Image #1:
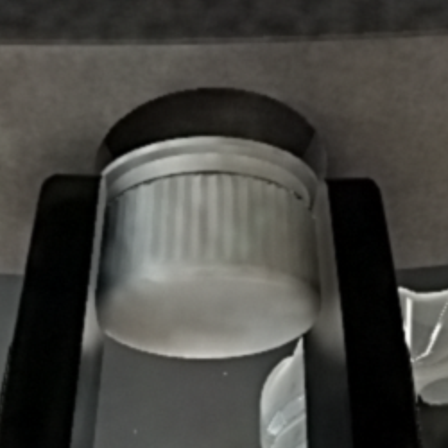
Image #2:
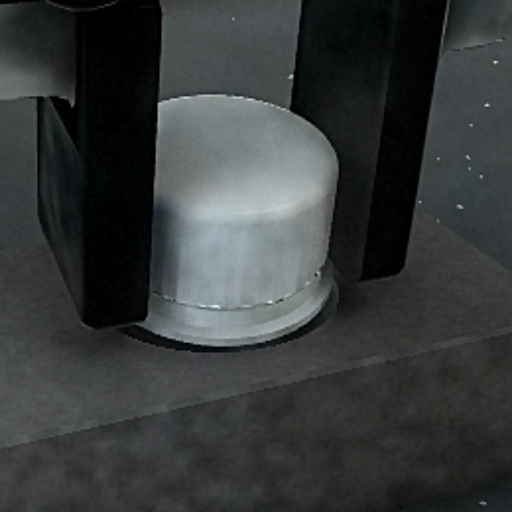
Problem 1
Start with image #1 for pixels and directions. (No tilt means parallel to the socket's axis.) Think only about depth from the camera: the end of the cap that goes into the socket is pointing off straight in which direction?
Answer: Toward the camera
